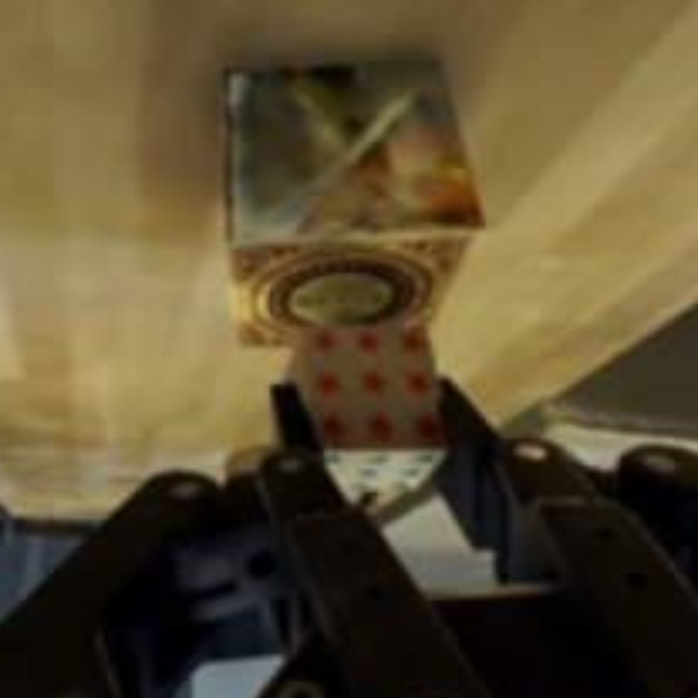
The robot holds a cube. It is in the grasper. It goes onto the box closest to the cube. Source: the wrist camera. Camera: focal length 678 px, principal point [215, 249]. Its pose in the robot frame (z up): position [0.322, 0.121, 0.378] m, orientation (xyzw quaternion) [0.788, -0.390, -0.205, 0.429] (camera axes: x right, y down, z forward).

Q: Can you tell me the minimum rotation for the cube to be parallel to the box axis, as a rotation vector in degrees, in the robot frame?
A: [1, -2, 0]
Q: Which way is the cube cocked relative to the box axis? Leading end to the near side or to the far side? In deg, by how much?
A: Far side, 2°
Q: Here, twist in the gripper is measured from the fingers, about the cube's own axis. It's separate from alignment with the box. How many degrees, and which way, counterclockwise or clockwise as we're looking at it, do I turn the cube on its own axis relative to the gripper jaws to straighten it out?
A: 7 degrees counterclockwise
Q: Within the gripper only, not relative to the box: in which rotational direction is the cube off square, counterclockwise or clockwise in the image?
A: Clockwise
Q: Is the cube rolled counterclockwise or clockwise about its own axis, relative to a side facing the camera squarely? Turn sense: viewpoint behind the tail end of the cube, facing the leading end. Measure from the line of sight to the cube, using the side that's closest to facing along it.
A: Clockwise
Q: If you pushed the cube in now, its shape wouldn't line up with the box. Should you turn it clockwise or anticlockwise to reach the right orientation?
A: Turn it anticlockwise.
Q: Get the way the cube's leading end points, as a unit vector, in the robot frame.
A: [-0.03, -0.01, -1.00]
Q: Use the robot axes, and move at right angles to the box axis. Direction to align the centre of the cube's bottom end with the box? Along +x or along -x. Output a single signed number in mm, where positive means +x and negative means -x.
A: -0.6
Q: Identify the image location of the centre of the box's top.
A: [340, 299]
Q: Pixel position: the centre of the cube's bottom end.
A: [350, 351]
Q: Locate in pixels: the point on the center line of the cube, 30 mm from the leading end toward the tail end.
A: [367, 472]
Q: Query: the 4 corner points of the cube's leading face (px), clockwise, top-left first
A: [300, 321], [428, 323], [393, 377], [282, 376]
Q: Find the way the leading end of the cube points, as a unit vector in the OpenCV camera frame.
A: [-0.02, -0.82, 0.57]
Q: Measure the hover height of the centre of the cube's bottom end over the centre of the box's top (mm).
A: 15.2 mm
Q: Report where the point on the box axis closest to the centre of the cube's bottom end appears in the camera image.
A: [347, 352]
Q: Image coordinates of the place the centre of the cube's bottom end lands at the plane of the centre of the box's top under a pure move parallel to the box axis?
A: [343, 298]
